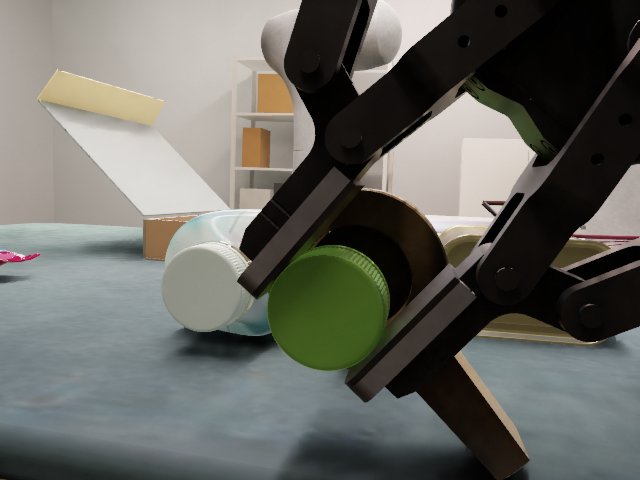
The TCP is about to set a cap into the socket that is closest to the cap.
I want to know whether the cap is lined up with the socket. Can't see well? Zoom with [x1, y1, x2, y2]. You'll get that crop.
[210, 150, 460, 400]
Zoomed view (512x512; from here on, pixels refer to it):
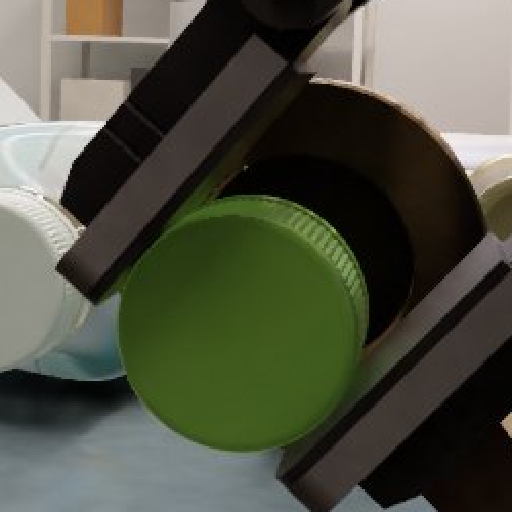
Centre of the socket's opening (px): (298, 267)
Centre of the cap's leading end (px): (253, 307)
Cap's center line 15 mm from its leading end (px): (235, 334)
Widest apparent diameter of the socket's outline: 229 px
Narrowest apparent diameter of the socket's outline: 222 px
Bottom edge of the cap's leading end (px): (253, 419)
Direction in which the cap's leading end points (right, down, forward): [0.17, -0.10, 0.98]

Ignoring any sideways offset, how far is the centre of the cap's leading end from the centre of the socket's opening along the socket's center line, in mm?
Can't tell exactly when looking along the axis: probably 0 to 11 mm. A look from the side would help.
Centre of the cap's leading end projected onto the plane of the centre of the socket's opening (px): (259, 299)
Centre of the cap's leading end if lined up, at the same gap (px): (293, 274)

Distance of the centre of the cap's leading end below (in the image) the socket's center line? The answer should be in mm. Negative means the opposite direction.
4.6

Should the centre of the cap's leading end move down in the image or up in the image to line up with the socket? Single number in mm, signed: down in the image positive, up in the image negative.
-4.6
